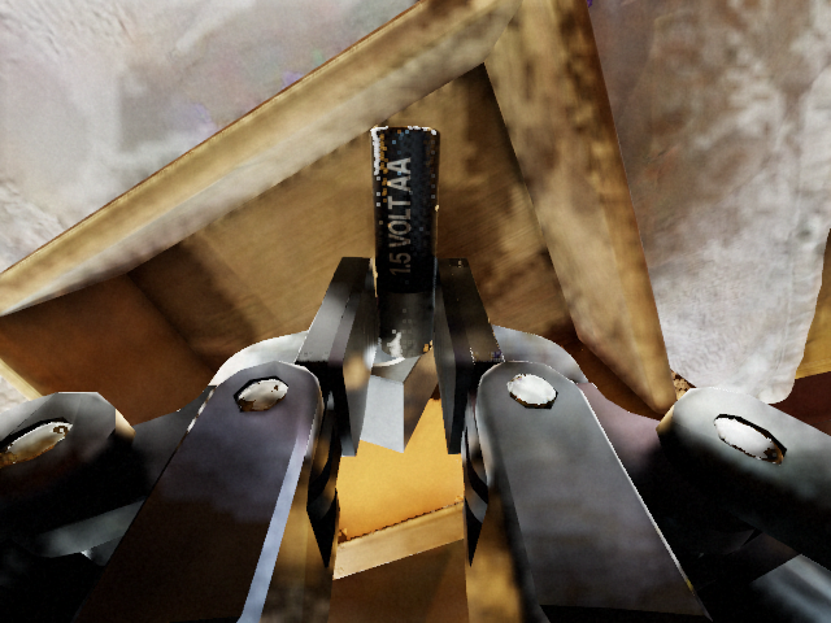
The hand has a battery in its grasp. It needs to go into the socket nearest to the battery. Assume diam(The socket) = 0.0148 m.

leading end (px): [406, 348]
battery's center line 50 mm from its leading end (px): [405, 131]
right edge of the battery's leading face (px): [431, 347]
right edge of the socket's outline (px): [406, 346]
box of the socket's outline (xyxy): [352, 334, 406, 362]
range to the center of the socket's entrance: 9.1 cm
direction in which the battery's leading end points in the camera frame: [-0.01, 0.91, 0.42]
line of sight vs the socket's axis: 58°
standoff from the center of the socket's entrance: 2.4 mm
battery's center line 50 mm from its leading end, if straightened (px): [407, 131]
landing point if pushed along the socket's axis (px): [406, 356]
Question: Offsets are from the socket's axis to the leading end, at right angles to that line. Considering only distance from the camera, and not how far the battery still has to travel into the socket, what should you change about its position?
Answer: Move it farther from the camera
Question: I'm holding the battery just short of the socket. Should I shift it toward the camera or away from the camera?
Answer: I should shift it away from the camera.
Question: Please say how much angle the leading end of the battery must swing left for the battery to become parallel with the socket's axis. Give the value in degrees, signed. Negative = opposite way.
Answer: 0
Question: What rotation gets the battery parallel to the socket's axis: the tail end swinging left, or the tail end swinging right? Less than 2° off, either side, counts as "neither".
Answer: neither
